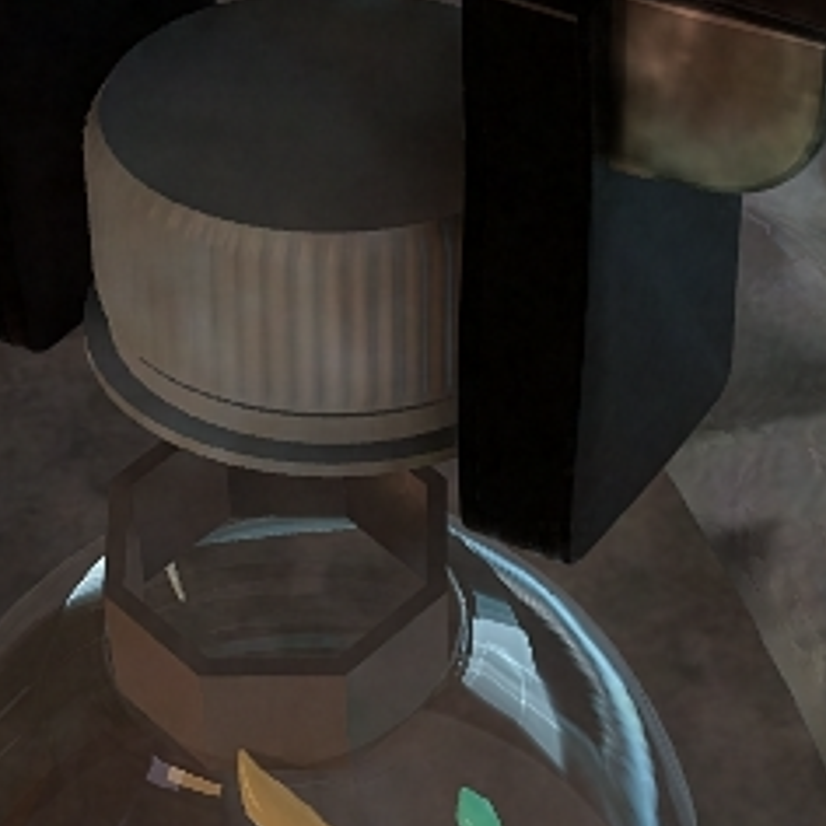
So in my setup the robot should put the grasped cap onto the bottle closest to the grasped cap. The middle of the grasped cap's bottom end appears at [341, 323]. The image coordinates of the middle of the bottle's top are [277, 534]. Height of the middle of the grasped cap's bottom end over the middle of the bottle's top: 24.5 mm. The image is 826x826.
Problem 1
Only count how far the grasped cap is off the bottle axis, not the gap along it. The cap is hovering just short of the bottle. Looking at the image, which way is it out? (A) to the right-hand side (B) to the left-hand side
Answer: A

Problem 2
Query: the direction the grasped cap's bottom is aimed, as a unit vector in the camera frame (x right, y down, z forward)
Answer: [-0.06, 0.78, 0.63]

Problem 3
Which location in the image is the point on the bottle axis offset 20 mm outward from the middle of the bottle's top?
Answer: [264, 347]

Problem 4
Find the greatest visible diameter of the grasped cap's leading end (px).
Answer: 507

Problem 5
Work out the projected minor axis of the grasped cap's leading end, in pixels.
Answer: 294

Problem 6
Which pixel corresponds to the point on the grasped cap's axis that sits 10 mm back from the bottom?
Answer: [336, 185]

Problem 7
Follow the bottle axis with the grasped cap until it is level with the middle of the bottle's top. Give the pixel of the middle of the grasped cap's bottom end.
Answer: [349, 555]

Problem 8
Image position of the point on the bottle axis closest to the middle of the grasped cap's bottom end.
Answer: [261, 301]

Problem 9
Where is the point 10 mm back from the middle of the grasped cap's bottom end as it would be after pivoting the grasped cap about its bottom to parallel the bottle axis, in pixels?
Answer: [337, 213]

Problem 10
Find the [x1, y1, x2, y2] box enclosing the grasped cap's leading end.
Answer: [84, 186, 592, 479]

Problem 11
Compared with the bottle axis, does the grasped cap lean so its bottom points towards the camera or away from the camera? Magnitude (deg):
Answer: 15 degrees towards

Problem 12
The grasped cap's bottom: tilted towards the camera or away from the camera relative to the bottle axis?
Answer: Towards
